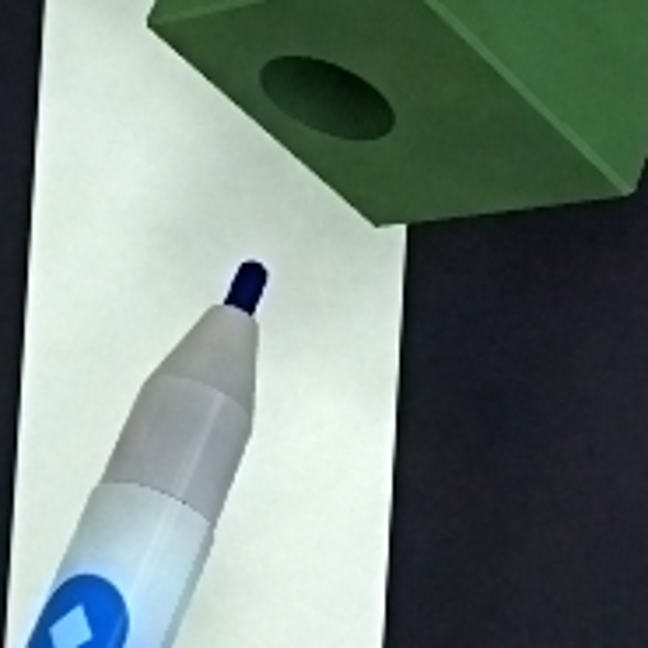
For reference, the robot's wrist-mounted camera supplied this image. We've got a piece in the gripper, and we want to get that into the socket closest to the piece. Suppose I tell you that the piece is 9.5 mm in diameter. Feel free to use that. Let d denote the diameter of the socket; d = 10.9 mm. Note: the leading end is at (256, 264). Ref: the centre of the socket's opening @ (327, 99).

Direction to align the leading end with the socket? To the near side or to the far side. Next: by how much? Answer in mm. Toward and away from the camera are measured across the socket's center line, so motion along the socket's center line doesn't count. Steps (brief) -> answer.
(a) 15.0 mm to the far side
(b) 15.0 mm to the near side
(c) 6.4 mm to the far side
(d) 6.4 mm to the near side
Leading end at (256, 264), socket at (327, 99)
Gap along the axis ≈ 12.0 mm
Pushed straight in, it lands at (312, 135)
Its miss has a component of 39.2 px to the far side
Scale that way ≈ 6.1 px/mm
Offset = 39.2 / 6.1 = 6.4 mm
Answer: d

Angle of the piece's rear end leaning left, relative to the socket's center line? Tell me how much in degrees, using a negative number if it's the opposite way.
-1

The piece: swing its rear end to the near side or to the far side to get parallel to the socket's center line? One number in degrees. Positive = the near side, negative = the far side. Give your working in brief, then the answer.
If it were straight, the piece would be seen about 66° from end-on
It's seen about 62° from end-on
Its rear end leans 66 - 62 = 4° to the near side, so its leading end points to the far side
Answer: -4
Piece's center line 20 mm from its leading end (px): (163, 492)
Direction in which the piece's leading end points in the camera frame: [0.31, -0.79, 0.52]
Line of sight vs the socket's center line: 62°
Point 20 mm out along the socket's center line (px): (230, 323)
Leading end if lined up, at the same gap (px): (270, 230)
